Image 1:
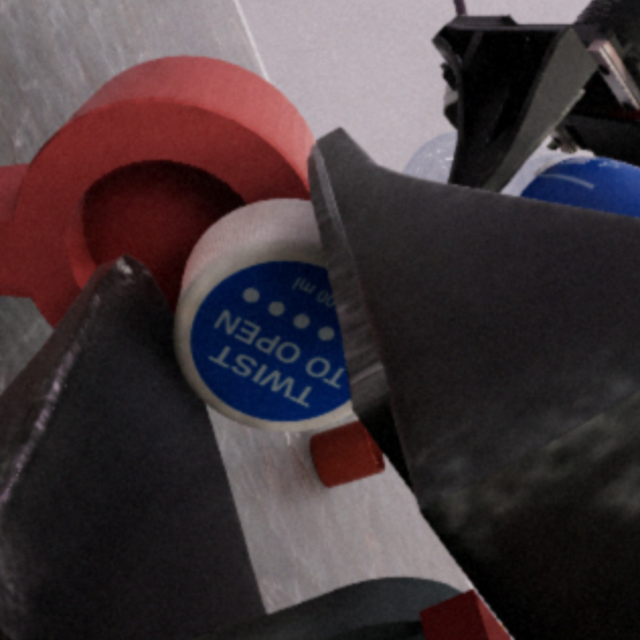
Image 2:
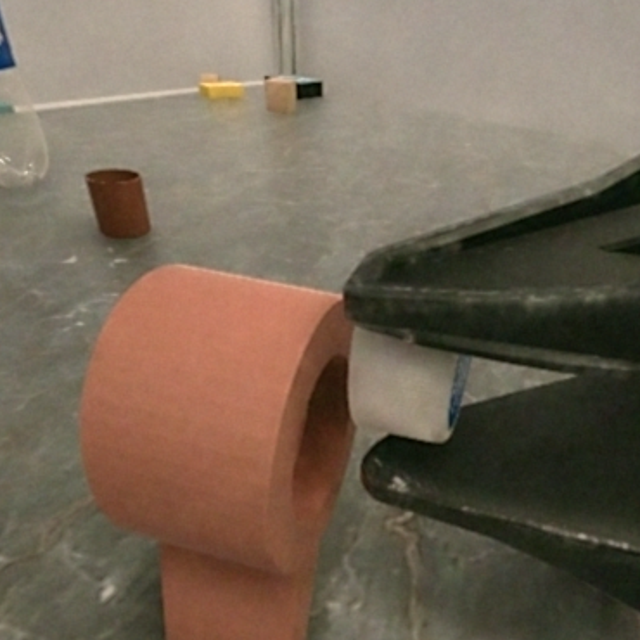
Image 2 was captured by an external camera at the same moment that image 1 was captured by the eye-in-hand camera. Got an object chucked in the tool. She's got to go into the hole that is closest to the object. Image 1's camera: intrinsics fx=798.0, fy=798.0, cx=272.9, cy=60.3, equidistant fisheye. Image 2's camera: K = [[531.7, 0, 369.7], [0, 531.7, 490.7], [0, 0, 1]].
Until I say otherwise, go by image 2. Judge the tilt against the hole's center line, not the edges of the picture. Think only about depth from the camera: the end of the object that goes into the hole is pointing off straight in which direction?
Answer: Away from the camera
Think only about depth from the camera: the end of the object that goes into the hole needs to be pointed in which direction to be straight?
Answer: Toward the camera
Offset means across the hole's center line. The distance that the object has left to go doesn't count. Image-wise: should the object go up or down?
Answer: Down
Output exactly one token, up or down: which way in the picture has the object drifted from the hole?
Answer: up
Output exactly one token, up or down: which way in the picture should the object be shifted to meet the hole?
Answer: down
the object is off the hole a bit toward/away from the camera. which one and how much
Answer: toward, 1 mm
